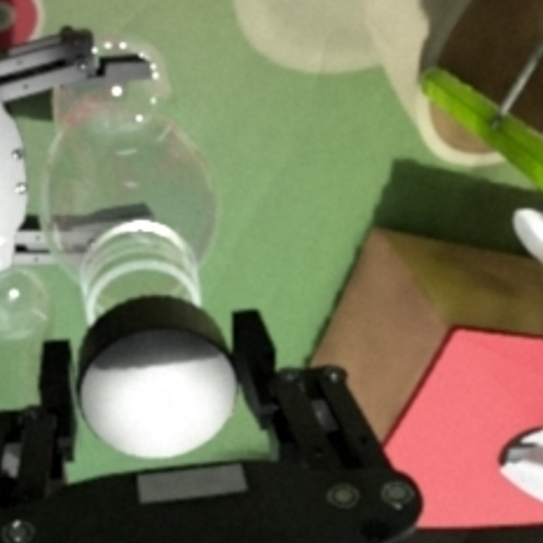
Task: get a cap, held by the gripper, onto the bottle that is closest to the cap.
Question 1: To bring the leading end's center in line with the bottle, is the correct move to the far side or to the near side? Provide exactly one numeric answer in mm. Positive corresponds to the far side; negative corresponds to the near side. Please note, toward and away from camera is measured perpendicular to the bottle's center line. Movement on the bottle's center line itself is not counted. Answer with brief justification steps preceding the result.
Leading end at (153, 361), bottle at (144, 312)
Gap along the axis ≈ 21.4 mm
Pushed straight on, it lands at (146, 316)
Its miss has a component of 4.6 px to the far side
Scale that way ≈ 2.8 px/mm
Offset = 4.6 / 2.8 = 1.6 mm
=> -1.6
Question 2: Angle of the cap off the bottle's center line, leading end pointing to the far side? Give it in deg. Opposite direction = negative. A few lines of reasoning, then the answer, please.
If it were straight, the cap would be seen about 39° from end-on
It's seen about 30° from end-on
Its tail end leans 39 - 30 = 9° to the near side, so its leading end points to the far side
=> 9
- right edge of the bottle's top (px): (202, 303)
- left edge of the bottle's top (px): (86, 320)
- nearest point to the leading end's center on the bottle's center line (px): (151, 356)
